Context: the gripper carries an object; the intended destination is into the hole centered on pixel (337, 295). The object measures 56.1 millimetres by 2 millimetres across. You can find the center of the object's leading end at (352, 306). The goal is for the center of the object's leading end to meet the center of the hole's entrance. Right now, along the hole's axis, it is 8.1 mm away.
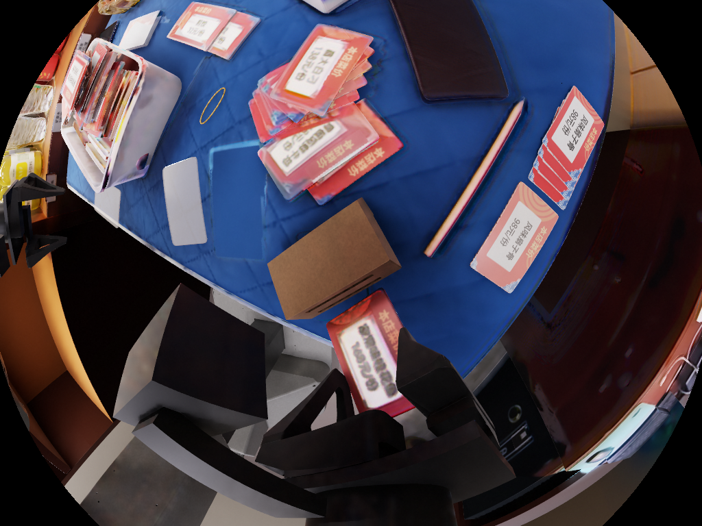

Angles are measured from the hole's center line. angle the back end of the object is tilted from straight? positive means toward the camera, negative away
+16.5°

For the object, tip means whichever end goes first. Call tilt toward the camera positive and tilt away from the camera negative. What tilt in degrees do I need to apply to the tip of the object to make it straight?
+16.5°

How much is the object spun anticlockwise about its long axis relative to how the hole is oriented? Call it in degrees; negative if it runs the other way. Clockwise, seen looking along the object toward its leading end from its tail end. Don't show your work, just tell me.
-0.2

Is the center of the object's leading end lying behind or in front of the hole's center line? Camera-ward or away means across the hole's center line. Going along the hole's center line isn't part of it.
Behind

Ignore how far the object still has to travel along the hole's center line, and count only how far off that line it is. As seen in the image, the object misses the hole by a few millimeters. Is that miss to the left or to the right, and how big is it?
To the right, 6.8 mm

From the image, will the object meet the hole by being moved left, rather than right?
Yes
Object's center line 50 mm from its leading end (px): (378, 364)
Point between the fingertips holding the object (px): (372, 356)
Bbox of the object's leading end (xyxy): [325, 286, 382, 323]
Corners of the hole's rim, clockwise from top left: (304, 312), (371, 274), (374, 275), (308, 312)
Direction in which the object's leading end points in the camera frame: [-0.35, -0.73, 0.59]
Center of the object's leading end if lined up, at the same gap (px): (342, 305)
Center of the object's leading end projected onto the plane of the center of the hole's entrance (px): (348, 296)
